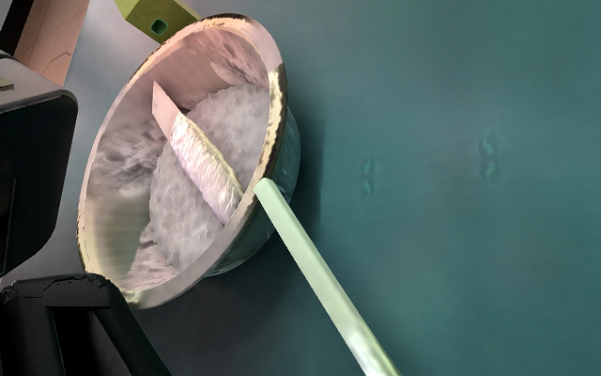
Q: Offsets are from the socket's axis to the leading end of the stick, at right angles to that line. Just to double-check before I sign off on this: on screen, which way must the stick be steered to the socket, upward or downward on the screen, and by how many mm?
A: Downward, 5.7 mm
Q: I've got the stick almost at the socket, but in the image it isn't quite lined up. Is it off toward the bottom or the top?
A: top
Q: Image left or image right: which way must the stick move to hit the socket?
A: Image right
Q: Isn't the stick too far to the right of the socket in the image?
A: No
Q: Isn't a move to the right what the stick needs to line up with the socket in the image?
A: Yes
